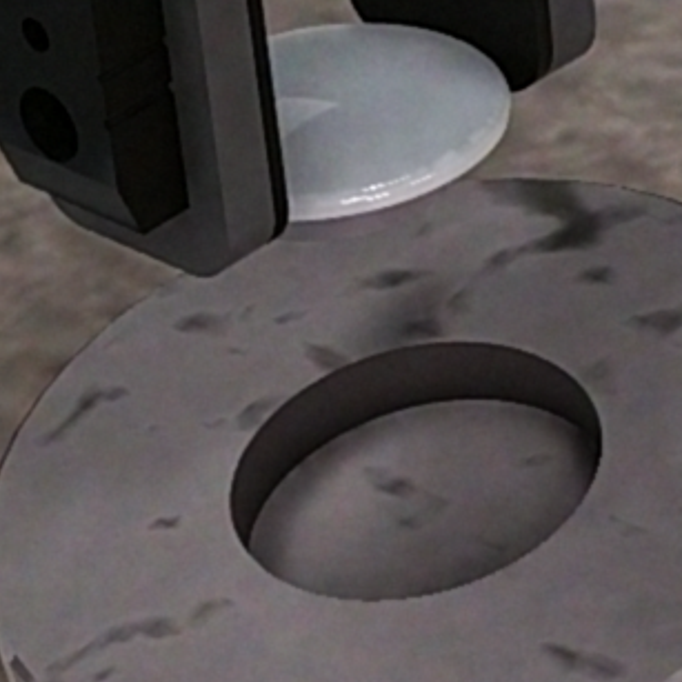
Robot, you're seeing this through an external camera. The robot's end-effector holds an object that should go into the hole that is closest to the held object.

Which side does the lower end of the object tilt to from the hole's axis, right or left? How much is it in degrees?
left, 7°

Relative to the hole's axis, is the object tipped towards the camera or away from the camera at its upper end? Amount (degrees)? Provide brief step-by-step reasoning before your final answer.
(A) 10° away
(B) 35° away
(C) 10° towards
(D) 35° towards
If it were straight, the object would be seen about 52° from end-on
It's seen about 62° from end-on
Its upper end leans 62 - 52 = 10° away from the camera, so its lower end points towards the camera
Answer: A

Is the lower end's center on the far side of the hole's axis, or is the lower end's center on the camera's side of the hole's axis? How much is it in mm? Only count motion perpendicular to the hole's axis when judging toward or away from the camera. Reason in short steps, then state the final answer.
Lower end at [334, 181], hole at [415, 469]
Gap along the axis ≈ 18.0 mm
Pushed straight in, it lands at [383, 349]
Its miss has a component of 123.7 px away from the camera
Scale that way ≈ 7.99 px/mm
Offset = 123.7 / 7.99 = 15.5 mm
Answer: far side, 15.5 mm

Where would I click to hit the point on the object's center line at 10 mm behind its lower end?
[317, 71]

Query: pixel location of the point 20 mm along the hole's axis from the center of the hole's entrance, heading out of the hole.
[360, 281]

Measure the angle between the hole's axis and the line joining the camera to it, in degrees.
50°

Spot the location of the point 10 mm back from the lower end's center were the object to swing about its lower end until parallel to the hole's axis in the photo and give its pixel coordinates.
[306, 86]
